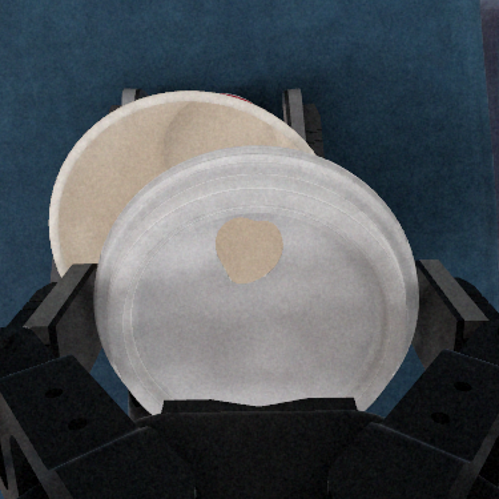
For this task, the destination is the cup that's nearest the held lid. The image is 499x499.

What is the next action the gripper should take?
Shift the held lid 18.5 mm to the left and 10.2 mm toward the viewer. Then guide it straight on.

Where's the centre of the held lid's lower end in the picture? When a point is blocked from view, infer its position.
(257, 302)

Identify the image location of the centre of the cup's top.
(195, 240)

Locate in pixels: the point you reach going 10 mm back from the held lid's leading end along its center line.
(257, 322)

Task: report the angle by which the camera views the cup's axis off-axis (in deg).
23 deg

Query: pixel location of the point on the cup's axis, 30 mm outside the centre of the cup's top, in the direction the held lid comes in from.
(180, 291)

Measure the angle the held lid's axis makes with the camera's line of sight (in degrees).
28 deg

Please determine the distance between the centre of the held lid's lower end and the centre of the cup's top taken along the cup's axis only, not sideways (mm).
11.1 mm

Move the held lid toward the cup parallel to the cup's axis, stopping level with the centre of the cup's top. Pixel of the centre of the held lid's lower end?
(257, 283)

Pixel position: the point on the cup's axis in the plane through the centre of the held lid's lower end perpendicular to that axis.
(190, 257)
